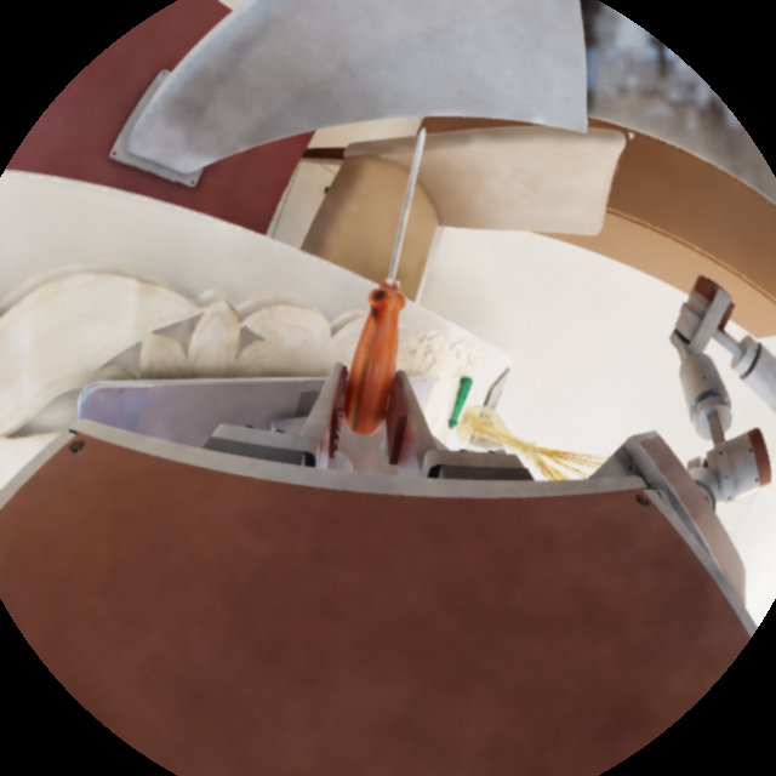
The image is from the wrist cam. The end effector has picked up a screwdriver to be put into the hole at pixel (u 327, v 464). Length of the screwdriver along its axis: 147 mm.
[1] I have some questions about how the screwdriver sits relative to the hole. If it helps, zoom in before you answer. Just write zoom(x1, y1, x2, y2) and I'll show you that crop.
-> zoom(210, 260, 510, 560)
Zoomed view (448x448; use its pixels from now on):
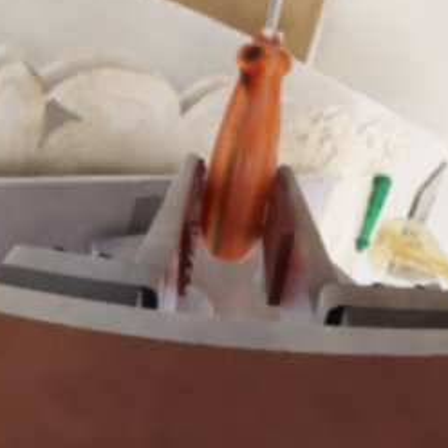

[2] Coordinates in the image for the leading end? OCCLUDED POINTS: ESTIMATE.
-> [225, 257]

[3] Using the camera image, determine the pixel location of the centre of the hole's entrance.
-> [175, 305]

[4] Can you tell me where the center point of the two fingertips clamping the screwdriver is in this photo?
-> [235, 193]

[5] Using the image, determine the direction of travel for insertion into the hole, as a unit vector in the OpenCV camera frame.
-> [-0.20, 0.89, 0.41]

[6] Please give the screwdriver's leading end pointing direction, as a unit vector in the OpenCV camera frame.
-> [-0.20, 0.95, 0.26]

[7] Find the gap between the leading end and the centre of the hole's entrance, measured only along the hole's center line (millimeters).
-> 15.6

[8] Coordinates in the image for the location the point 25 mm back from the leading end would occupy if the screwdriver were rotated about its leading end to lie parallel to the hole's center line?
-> [239, 185]

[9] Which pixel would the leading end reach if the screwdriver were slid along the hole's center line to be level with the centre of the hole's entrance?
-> [218, 295]

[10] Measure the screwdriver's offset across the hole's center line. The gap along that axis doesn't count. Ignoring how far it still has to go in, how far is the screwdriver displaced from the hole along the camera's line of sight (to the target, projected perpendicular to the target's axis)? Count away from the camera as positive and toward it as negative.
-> +8.5 mm

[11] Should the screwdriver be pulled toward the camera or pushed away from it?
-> pulled

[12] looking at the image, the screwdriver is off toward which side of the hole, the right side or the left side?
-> the right side

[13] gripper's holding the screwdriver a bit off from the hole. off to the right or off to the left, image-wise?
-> to the right

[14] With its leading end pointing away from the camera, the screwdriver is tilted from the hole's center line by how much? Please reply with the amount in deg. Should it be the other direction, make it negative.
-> -9

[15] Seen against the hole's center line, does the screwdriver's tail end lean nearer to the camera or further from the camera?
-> Further
